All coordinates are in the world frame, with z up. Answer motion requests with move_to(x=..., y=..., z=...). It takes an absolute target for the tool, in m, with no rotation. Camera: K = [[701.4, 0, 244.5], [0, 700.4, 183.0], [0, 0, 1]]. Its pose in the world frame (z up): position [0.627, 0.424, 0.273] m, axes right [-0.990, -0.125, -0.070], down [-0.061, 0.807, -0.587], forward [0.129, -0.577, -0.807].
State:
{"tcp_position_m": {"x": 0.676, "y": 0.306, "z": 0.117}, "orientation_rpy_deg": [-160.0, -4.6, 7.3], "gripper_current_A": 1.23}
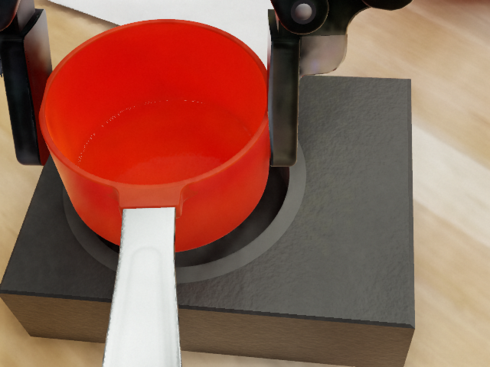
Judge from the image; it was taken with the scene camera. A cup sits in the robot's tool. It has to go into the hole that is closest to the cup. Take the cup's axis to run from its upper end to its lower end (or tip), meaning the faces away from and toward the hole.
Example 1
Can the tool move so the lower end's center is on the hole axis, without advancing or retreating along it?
move_to(x=0.673, y=0.303, z=0.117)
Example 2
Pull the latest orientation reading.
[-160.0, -4.6, 7.3]
